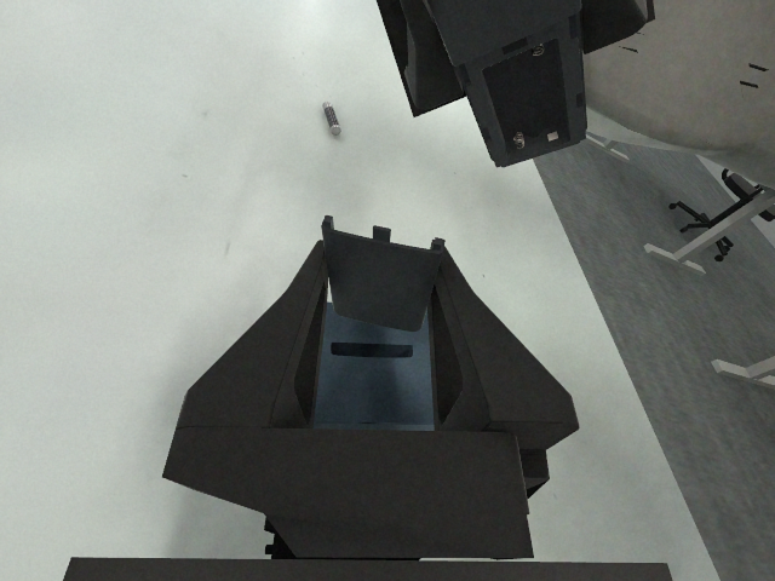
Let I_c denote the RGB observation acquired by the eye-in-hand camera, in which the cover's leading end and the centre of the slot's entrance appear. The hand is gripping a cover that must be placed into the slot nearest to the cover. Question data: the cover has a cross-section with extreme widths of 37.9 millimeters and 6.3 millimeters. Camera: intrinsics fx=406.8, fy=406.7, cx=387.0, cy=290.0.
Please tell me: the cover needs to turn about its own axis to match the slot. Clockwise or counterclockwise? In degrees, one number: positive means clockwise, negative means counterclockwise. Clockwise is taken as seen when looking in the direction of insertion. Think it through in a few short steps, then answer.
Across its leading end, its midline runs from (337, 310) to (418, 328)
Matched to the slot, that would run from (335, 319) to (419, 320)
So it's rolled about 13° clockwise
Answer: -13
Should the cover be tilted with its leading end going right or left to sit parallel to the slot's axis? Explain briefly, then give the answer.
Leading end at (377, 319)
50 mm back along its center line: (381, 249)
If it were straight, that would be at (394, 248)
The difference has a component of 11.8 px left
At about 3.12 px/mm, that's 11.8 / 3.12 = 3.8 mm
Its rear end leans asin(3.8 / 50) = 4° that way, so its leading end points right
Answer: Left
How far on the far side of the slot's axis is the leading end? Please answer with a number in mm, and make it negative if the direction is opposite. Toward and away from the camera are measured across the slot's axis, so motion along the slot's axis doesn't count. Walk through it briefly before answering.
Leading end at (377, 319), slot at (372, 350)
Gap along the axis ≈ 23.4 mm
Pushed straight in, it lands at (372, 342)
Its miss has a component of 7.7 px away from the camera
Scale that way ≈ 1.95 px/mm
Offset = 7.7 / 1.95 = 3.9 mm
Answer: 3.9
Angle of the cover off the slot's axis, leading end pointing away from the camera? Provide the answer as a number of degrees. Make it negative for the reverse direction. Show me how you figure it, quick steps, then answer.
If it were straight, the cover would be seen about 28° from end-on
It's seen about 26° from end-on
Its rear end leans 28 - 26 = 2° towards the camera, so its leading end points away from the camera
Answer: 2
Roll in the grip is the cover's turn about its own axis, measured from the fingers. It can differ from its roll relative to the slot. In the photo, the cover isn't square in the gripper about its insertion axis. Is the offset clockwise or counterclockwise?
Clockwise
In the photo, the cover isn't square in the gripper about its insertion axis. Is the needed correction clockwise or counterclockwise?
Counterclockwise
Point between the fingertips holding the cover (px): (378, 250)
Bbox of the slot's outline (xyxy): [330, 342, 412, 357]
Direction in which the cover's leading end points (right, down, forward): [-0.05, 0.51, 0.86]
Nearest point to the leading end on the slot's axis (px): (377, 328)
